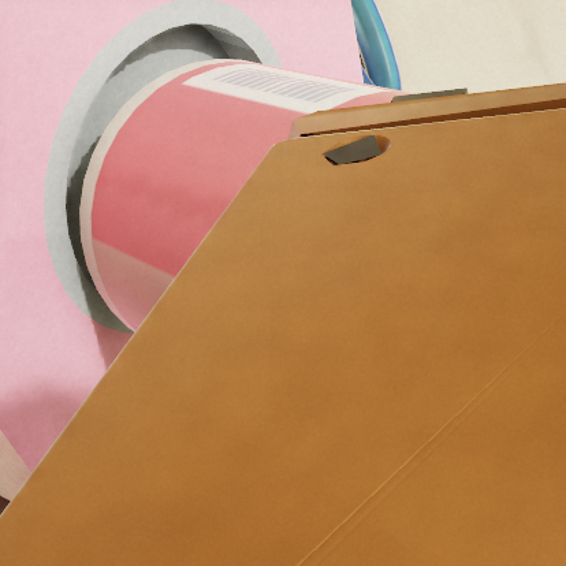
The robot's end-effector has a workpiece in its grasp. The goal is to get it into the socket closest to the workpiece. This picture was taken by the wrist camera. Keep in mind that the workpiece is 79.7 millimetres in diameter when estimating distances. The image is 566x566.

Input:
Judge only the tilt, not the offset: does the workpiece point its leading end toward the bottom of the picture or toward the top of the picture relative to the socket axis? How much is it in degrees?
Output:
0°

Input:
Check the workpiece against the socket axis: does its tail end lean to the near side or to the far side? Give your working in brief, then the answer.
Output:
If it were straight, the workpiece would be seen about 54° from end-on
It's seen about 34° from end-on
Its tail end leans 54 - 34 = 20° to the near side, so its leading end points to the far side
=> near side

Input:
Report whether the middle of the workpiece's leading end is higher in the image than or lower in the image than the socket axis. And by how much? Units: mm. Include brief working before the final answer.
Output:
Leading end at (227, 211), socket at (185, 173)
Gap along the axis ≈ 17.1 mm
Pushed straight in, it lands at (178, 193)
Its miss has a component of 21.1 px toward the bottom of the picture
Scale that way ≈ 3.64 px/mm
Offset = 21.1 / 3.64 = 5.8 mm
=> lower, 5.8 mm
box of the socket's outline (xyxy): [65, 23, 278, 311]
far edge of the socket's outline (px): (266, 204)
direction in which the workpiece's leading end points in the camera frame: [-0.74, -0.28, 0.62]
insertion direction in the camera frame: [-0.89, -0.34, 0.31]
